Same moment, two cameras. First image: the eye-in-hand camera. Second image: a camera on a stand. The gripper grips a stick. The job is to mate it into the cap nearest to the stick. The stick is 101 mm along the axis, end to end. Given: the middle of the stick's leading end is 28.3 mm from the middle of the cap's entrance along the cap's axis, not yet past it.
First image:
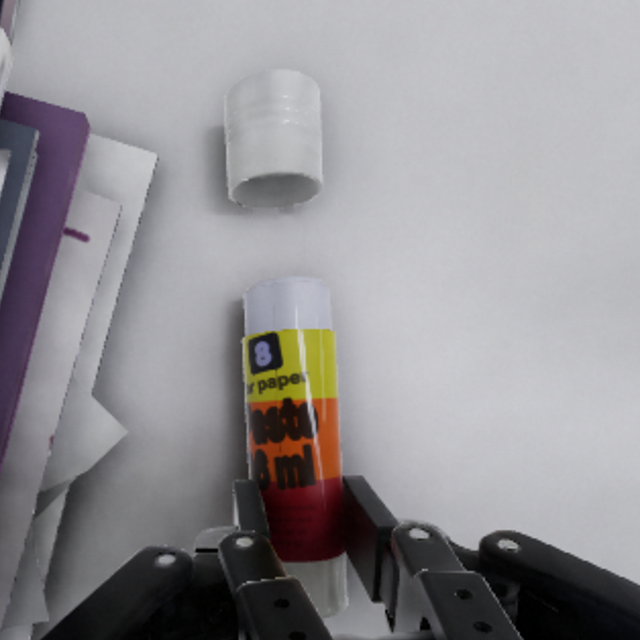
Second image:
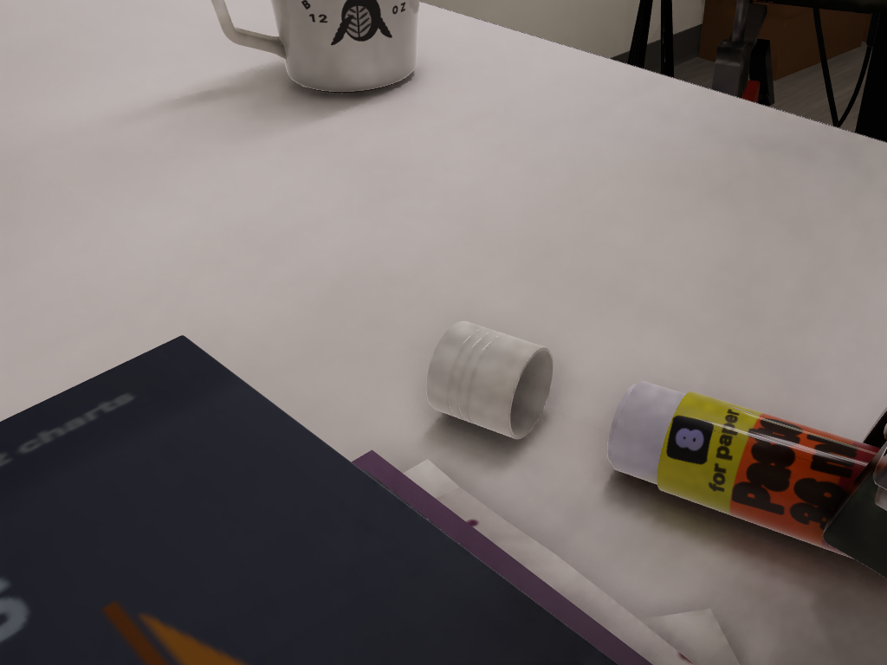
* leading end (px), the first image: (285, 285)
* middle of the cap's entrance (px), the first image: (275, 192)
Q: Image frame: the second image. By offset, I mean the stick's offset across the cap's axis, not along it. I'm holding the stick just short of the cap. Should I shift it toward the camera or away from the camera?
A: I should shift it toward the camera.
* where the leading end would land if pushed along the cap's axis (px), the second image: (536, 393)
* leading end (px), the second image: (623, 423)
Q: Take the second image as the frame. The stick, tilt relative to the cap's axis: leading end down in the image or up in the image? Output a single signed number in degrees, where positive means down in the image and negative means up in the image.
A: +1
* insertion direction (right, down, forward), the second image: [-0.85, -0.28, 0.45]
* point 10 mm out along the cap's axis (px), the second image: (562, 403)
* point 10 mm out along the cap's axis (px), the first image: (276, 224)
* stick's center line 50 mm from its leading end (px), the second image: (799, 481)
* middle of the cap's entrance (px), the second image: (532, 393)
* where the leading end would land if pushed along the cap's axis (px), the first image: (282, 194)
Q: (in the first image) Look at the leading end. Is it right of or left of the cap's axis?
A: right
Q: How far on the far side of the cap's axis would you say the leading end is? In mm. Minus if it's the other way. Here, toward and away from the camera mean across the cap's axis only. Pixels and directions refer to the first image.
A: +2
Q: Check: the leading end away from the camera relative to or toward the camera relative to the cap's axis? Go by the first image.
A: away
